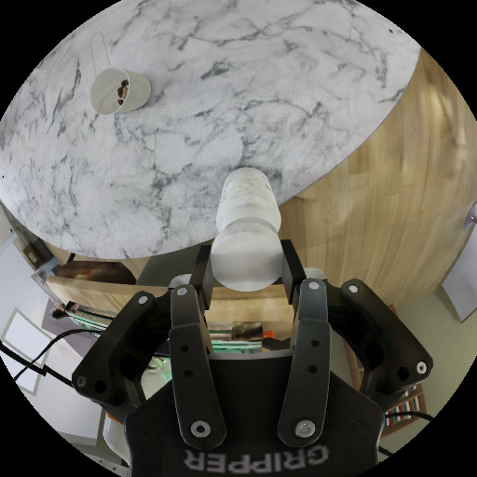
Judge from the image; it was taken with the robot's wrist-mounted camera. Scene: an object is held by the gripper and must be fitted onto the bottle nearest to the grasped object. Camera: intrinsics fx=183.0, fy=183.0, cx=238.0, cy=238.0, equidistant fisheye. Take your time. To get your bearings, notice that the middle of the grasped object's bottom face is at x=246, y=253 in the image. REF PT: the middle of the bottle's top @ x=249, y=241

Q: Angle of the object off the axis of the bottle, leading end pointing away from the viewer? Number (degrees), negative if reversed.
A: 8
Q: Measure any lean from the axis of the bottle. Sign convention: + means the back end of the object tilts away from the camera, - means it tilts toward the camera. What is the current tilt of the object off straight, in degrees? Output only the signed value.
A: -8
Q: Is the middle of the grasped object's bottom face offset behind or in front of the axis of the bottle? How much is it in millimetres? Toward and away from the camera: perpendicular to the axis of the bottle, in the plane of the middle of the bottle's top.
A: Behind, 1.6 mm
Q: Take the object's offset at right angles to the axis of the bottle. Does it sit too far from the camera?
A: Yes.
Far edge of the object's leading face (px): x=247, y=279
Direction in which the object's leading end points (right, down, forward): [0.02, -0.52, 0.86]
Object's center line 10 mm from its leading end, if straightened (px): x=247, y=265
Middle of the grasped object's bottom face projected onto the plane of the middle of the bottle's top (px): x=246, y=243
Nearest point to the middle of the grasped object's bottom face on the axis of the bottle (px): x=250, y=252
